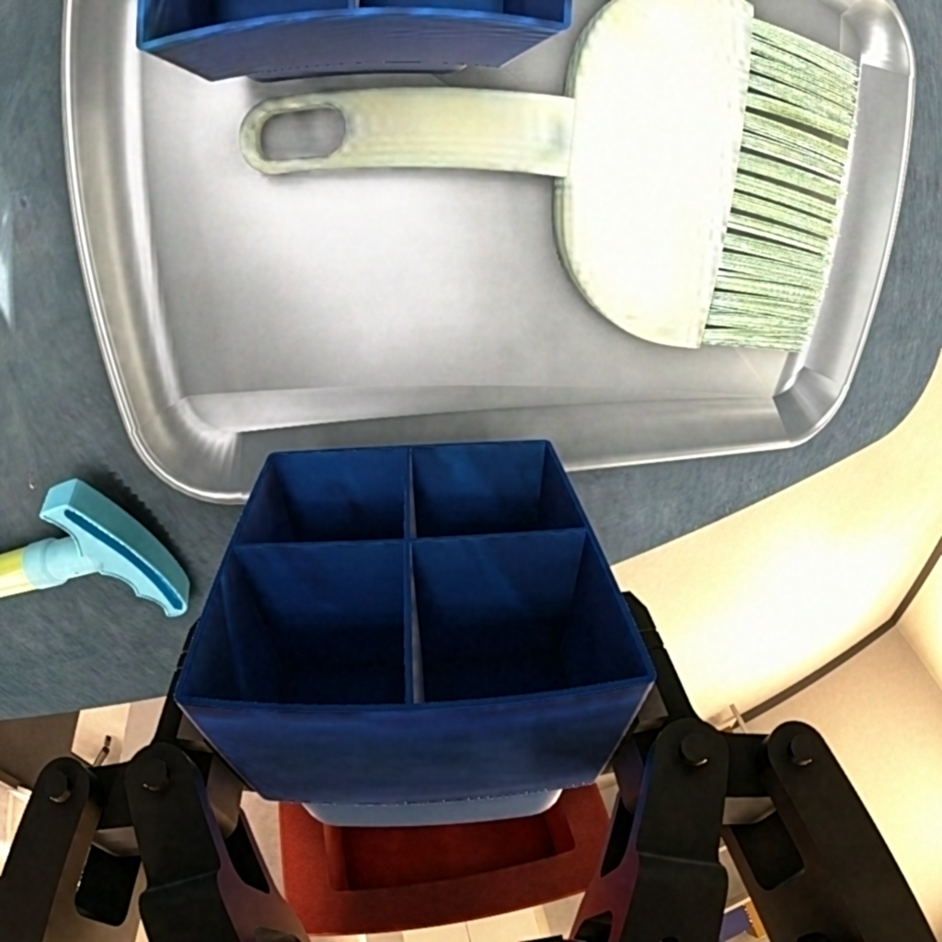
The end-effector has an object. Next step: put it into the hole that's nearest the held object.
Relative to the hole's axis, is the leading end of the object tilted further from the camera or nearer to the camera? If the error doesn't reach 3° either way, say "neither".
Nearer
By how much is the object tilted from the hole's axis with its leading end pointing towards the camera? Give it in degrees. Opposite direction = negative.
4
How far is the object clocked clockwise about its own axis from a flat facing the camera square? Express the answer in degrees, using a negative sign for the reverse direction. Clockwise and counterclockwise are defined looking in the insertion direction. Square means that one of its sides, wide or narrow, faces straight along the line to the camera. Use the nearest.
4
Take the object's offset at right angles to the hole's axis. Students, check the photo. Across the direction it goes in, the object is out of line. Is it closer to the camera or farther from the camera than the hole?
Farther
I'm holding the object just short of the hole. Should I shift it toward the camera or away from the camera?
I should shift it toward the camera.
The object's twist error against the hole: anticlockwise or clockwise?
The twist error is clockwise.
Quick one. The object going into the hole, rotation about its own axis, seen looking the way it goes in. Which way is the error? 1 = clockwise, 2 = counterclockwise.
1
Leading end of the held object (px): [426, 714]
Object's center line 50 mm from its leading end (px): [411, 580]
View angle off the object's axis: 29°
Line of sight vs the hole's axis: 18°
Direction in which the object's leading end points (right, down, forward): [-0.01, 0.84, 0.54]
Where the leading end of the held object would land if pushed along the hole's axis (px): [430, 744]
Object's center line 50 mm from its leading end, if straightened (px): [413, 593]
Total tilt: 4°
